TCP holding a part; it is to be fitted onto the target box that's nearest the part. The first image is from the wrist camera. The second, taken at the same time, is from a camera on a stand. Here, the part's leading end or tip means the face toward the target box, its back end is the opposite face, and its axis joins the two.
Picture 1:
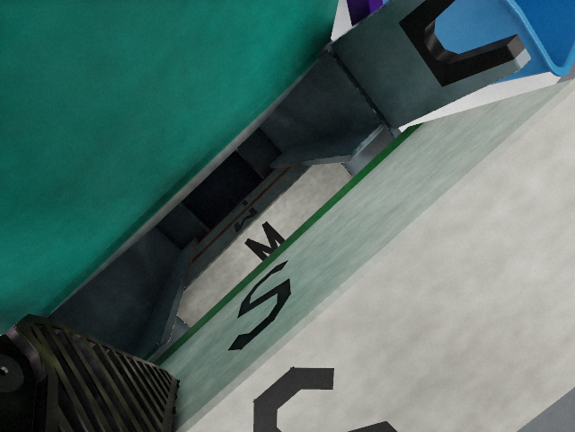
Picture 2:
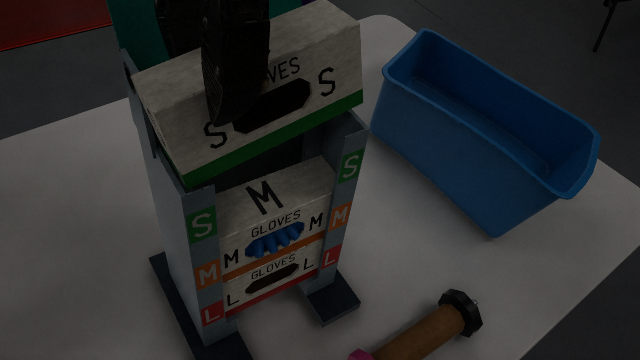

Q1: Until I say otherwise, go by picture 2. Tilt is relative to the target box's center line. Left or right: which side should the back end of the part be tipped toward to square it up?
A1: Right
